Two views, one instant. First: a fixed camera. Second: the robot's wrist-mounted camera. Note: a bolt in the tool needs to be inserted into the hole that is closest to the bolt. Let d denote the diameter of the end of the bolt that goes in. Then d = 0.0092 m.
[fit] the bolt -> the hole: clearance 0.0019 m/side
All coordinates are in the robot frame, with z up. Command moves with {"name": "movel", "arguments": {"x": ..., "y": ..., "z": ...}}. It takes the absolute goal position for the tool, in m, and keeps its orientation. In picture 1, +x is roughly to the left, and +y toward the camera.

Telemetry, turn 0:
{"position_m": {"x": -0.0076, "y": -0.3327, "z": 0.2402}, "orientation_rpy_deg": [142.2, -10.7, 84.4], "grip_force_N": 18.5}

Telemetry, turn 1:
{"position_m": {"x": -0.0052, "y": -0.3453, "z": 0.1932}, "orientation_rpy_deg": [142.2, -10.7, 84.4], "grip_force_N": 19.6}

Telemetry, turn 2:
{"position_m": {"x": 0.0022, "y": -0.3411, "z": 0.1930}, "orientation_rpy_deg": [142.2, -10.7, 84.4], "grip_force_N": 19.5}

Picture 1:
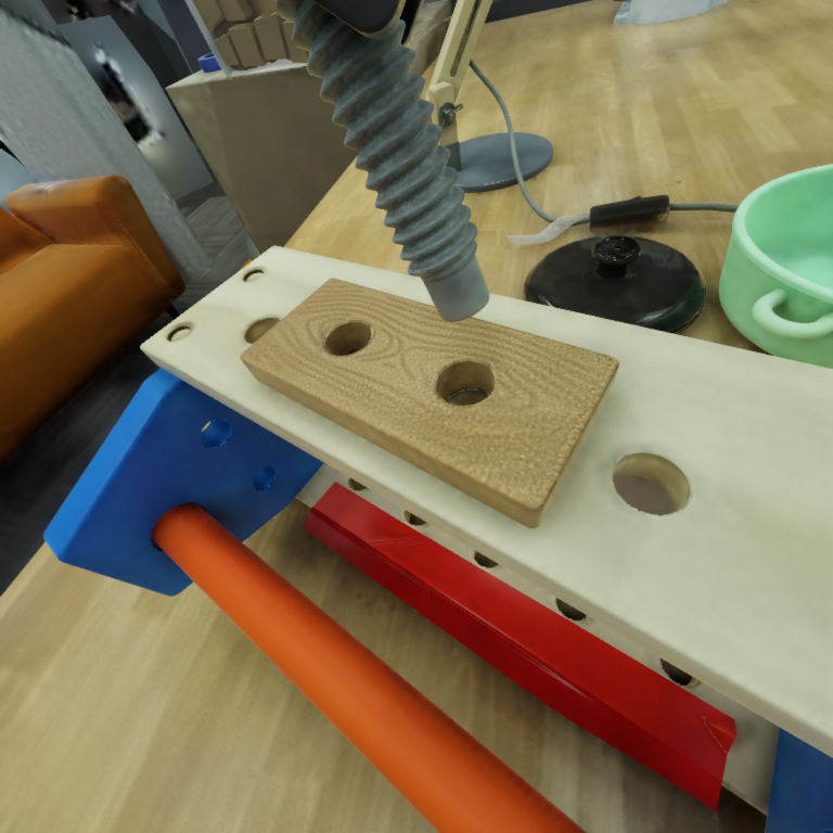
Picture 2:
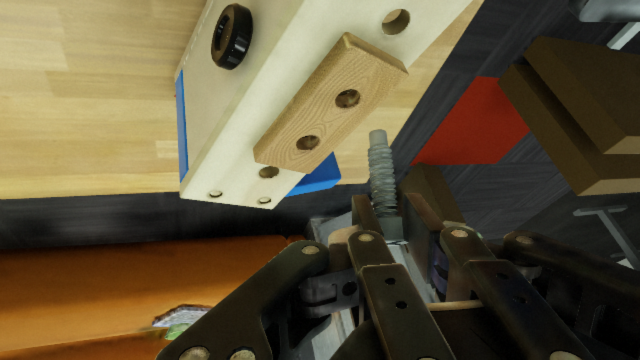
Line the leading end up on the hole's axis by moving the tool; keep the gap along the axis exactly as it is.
{"name": "movel", "arguments": {"x": 0.0029, "y": -0.3485, "z": 0.1930}}
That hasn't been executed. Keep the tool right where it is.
{"name": "movel", "arguments": {"x": 0.0022, "y": -0.3411, "z": 0.1930}}
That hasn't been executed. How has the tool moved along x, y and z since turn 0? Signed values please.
{"x": 0.0098, "y": -0.0084, "z": -0.0472}
